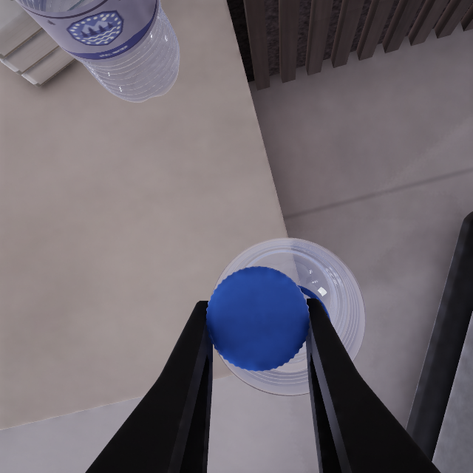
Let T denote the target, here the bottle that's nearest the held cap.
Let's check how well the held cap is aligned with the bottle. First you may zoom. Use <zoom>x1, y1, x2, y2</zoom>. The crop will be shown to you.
<zoom>140, 170, 400, 430</zoom>
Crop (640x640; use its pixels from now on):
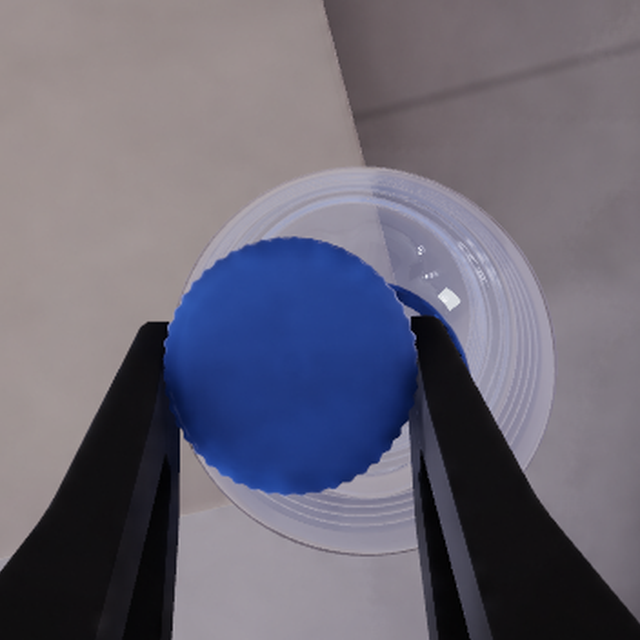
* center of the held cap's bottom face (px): (291, 359)
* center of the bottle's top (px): (365, 397)
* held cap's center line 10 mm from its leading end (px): (290, 364)
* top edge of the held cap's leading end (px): (291, 237)
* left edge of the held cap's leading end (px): (169, 359)
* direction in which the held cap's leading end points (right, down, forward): [0.06, 0.12, 0.99]
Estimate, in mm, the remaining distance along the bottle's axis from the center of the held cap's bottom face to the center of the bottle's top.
Can't tell exactly when looking along the axis: roughly 1 to 18 mm. A look from the side would settle it.
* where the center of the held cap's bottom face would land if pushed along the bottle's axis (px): (295, 350)
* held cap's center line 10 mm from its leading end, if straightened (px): (287, 368)
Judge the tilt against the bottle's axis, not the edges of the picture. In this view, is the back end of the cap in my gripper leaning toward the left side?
No
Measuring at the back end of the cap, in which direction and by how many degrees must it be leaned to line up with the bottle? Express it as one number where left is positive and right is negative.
+2°
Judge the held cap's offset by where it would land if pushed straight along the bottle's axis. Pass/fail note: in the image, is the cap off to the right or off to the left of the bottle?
Off to the left
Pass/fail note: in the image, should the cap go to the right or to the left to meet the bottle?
To the right
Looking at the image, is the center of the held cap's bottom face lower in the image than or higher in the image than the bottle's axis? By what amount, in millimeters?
6.0 mm higher
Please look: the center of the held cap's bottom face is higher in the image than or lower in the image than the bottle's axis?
higher
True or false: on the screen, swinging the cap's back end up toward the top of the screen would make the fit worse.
True
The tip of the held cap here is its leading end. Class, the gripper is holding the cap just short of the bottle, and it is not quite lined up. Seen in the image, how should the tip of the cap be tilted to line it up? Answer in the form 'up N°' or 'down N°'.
up 3°
